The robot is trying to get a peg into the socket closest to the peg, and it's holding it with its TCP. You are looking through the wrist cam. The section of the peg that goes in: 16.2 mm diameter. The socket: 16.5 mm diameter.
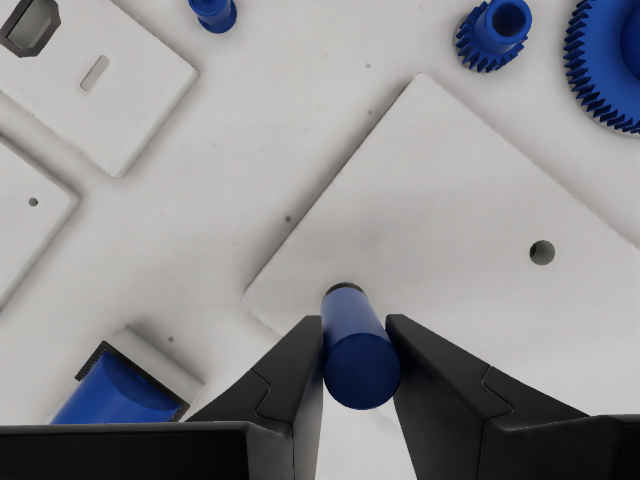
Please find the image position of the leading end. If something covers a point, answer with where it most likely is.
[345, 312]

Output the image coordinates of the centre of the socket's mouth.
[345, 305]

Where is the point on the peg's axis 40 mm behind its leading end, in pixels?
[358, 354]

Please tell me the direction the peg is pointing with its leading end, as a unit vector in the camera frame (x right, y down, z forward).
[-0.01, -0.08, 1.00]

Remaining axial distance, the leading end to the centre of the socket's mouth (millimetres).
Hard to tell when looking along the axis: probably 9 to 26 mm. A side view would settle it.

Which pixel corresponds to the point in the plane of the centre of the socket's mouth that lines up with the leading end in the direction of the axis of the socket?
[342, 297]

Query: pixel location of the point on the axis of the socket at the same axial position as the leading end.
[348, 321]

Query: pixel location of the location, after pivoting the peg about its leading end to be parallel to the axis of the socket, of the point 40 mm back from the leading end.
[354, 356]

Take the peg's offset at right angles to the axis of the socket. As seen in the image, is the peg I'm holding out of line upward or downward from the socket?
upward

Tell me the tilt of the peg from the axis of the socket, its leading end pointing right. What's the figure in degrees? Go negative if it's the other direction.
-1

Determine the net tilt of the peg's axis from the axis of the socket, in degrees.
1 degree
